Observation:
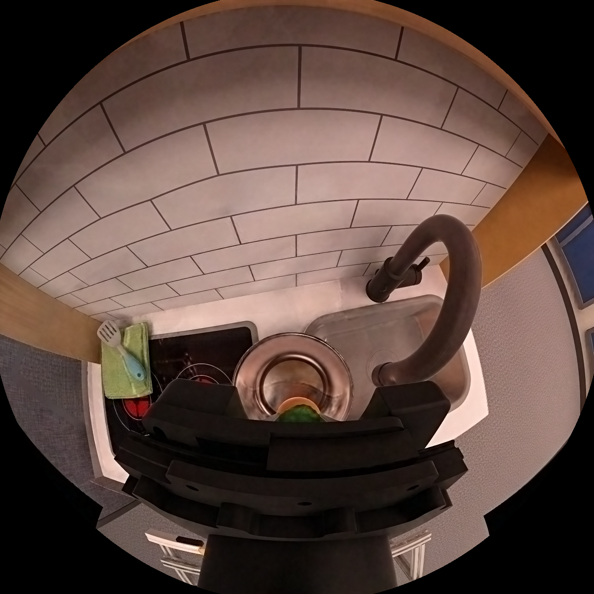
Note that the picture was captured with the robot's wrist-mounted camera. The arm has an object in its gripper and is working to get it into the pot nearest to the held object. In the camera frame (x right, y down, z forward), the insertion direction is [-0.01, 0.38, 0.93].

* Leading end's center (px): (298, 417)
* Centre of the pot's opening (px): (292, 391)
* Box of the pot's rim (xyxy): [233, 334, 350, 445]
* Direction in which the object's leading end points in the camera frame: [0.01, 0.39, 0.92]
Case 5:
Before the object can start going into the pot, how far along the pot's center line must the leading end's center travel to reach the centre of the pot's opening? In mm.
Hard to tell when looking along the axis: probably 0 to 21 mm. A side view would help.
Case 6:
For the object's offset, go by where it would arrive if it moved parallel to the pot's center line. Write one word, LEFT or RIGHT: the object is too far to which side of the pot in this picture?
RIGHT
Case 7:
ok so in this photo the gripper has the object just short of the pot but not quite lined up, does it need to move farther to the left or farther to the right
farther to the left
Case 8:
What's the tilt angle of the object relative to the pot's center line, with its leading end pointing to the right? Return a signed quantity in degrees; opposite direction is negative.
1.1
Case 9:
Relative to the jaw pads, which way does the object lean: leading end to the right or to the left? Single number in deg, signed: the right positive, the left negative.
0.5
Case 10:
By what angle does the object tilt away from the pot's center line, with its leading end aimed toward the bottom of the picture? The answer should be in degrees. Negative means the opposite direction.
1.1
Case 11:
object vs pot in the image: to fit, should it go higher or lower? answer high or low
high
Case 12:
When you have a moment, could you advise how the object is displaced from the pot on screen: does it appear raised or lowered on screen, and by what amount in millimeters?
Lowered, 22.2 mm
